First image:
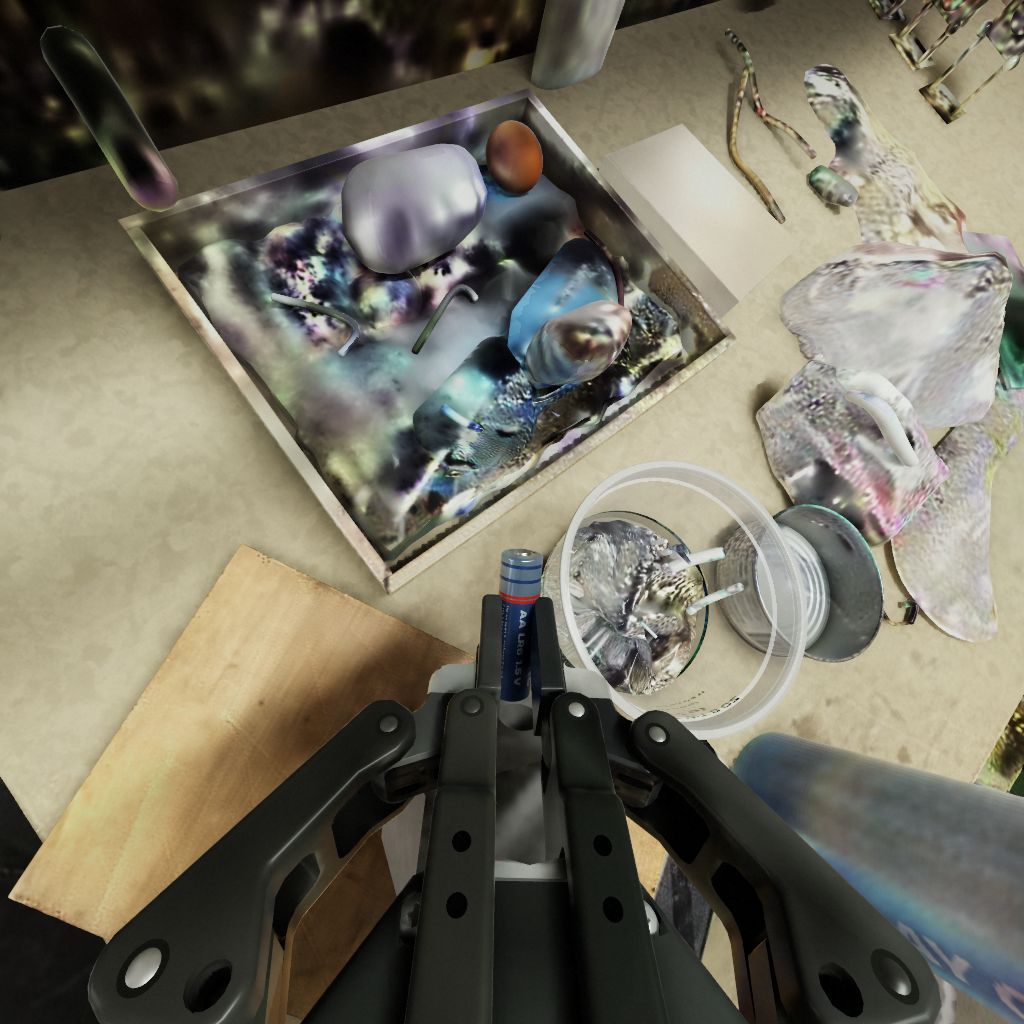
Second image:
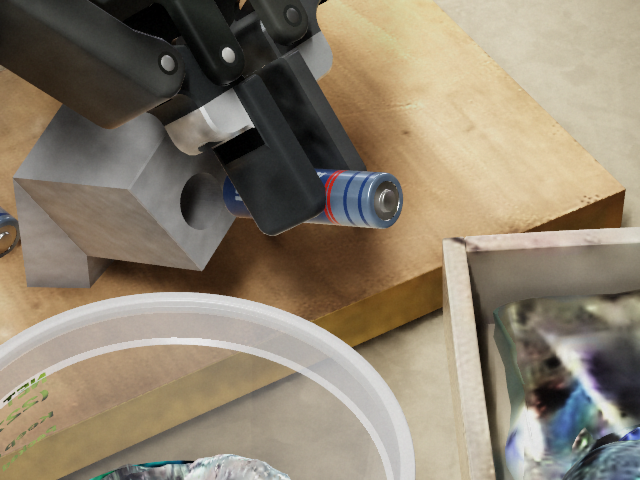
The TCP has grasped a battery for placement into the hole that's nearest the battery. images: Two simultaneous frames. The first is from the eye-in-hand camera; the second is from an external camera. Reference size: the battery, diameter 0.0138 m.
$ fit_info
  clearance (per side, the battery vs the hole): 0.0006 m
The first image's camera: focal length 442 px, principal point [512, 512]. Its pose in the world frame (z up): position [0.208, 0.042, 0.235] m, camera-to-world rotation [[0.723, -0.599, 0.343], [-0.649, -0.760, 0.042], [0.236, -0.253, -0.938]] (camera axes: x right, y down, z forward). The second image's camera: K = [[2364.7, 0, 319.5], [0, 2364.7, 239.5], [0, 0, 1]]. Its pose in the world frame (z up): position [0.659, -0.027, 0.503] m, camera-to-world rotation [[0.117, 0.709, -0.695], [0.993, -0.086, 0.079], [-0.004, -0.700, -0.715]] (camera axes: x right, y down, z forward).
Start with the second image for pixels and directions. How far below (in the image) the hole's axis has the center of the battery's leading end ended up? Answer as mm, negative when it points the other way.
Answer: -3.7
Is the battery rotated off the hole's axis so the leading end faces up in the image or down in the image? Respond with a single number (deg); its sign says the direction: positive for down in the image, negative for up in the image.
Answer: +1
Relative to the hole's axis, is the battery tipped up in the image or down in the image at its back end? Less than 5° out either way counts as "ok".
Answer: ok
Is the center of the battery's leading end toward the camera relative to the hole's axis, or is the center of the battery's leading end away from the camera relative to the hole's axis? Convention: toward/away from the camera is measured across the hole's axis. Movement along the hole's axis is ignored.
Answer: Away
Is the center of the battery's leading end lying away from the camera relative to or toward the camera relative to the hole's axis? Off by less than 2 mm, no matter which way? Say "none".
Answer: Away
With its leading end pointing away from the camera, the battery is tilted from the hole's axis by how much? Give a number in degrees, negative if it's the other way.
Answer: -3
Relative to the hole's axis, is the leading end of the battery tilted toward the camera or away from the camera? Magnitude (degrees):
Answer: Toward, 3°
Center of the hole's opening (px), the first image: [519, 716]
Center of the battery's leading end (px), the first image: [510, 691]
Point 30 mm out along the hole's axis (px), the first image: [531, 638]
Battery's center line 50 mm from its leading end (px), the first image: [522, 551]
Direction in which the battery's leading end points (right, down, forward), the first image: [-0.08, 0.98, 0.17]
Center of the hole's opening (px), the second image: [201, 201]
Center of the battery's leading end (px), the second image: [239, 190]
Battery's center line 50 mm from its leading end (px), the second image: [388, 201]
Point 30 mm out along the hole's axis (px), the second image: [282, 209]
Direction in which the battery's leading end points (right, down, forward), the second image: [-0.75, -0.06, 0.66]
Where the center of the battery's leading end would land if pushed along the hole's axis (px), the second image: [212, 188]
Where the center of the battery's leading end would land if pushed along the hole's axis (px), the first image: [506, 718]
